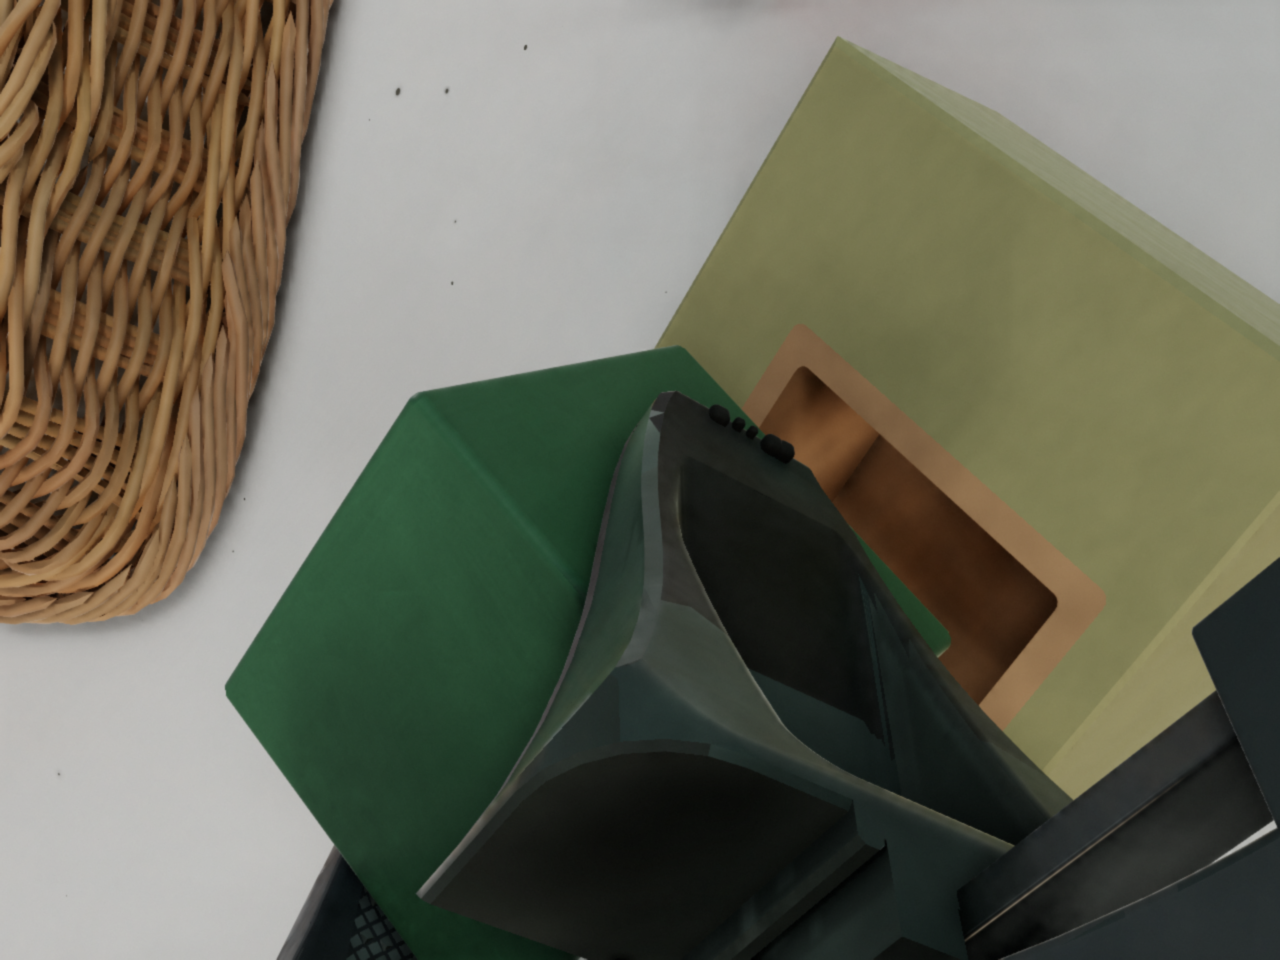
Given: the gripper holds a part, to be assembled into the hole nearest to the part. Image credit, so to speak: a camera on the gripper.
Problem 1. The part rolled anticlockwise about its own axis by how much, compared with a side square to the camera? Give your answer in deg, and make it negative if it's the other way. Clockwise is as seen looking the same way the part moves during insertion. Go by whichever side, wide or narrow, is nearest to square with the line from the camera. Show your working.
Across its leading end, its midline runs from (580, 471) to (829, 759)
Square to the camera, that would run from (615, 439) to (787, 785)
So it's rolled about 18° anticlockwise
Answer: +18
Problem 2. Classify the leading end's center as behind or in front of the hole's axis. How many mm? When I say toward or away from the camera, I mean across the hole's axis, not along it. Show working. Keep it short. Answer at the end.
Leading end at (700, 609), hole at (818, 617)
Gap along the axis ≈ 20.5 mm
Pushed straight in, it lands at (795, 606)
Its miss has a component of 22.0 px away from the viewer
Scale that way ≈ 5.84 px/mm
Offset = 22.0 / 5.84 = 3.8 mm
Answer: behind, 3.8 mm
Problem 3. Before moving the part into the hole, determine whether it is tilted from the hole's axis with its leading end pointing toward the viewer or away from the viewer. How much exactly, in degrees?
away, 7 degrees
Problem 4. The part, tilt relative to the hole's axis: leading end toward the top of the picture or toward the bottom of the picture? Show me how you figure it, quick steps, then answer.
Leading end at (700, 609)
30 mm back along its center line: (559, 679)
If it were straight, that would be at (528, 616)
The difference has a component of 64.3 px toward the bottom of the picture
At about 8.94 px/mm, that's 64.3 / 8.94 = 7.2 mm
Its rear end leans asin(7.2 / 30) = 14° that way, so its leading end points toward the top of the picture
Answer: up
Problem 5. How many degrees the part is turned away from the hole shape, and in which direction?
10° clockwise
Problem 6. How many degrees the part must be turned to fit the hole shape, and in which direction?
10° counterclockwise
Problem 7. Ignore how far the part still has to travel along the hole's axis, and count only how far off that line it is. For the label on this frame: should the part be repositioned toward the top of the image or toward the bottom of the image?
Bottom
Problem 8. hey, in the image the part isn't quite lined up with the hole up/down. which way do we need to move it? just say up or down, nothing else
down
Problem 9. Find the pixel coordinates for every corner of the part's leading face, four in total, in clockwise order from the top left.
(682, 337), (960, 638), (716, 863), (492, 587)
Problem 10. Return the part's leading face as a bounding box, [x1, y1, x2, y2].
[492, 337, 960, 863]
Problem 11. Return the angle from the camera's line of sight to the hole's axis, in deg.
36 degrees
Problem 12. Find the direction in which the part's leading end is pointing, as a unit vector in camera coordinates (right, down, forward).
[0.56, -0.18, 0.81]
